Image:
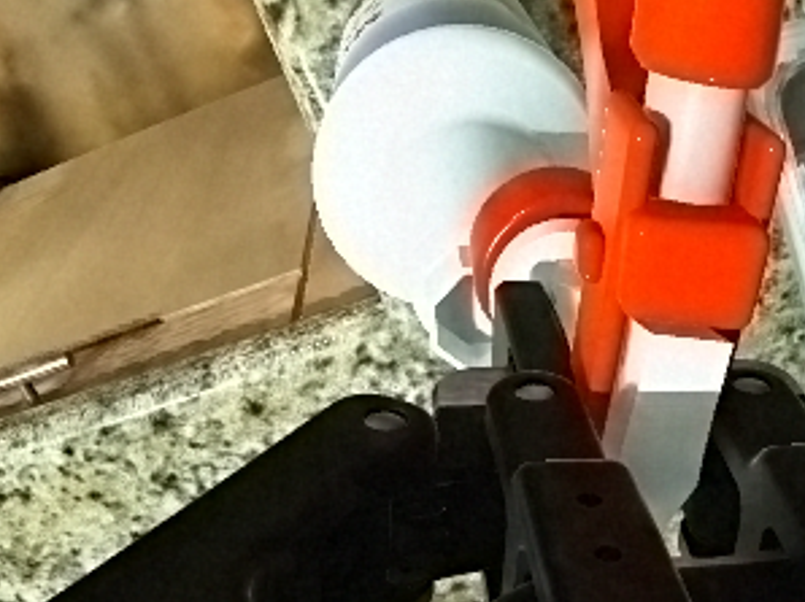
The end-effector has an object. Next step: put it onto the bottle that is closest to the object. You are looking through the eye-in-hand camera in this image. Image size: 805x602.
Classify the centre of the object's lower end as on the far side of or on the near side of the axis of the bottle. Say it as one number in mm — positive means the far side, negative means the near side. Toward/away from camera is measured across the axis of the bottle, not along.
-15.7
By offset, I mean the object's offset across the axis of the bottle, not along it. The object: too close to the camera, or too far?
Too close
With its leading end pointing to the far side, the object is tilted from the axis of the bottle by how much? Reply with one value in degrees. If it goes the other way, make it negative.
-1
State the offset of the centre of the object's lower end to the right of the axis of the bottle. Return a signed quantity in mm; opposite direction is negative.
16.0
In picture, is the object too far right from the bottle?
Yes
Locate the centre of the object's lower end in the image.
(552, 244)
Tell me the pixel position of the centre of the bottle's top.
(491, 321)
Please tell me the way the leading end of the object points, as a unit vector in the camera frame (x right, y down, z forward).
[0.01, -0.42, 0.91]
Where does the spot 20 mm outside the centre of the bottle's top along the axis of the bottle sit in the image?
(500, 371)
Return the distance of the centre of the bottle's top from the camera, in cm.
21.7 cm
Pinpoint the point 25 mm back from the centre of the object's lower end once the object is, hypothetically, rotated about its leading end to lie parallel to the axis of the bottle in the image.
(573, 303)
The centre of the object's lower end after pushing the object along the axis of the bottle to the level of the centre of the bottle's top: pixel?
(549, 234)
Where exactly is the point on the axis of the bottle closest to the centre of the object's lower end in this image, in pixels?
(493, 333)
